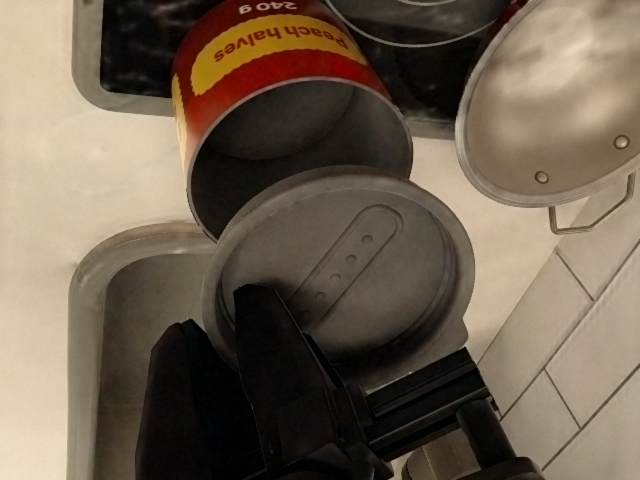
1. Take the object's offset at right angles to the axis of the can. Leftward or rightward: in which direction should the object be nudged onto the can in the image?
Rightward
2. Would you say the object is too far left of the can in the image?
Yes
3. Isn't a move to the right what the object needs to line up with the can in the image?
Yes
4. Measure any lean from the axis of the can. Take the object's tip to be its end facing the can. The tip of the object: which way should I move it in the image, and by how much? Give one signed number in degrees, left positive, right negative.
2°
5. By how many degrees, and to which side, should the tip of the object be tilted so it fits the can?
2° to the left
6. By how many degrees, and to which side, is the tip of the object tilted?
2° to the right
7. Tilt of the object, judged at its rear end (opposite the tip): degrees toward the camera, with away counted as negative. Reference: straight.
11°
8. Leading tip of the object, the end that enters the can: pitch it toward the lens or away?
Toward the lens
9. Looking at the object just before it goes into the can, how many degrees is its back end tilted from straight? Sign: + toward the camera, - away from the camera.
+11°
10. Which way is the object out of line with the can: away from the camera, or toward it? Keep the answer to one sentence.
It is out of line away from the camera.
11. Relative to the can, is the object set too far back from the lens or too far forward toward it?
Too far back from the lens, 3.3 mm.
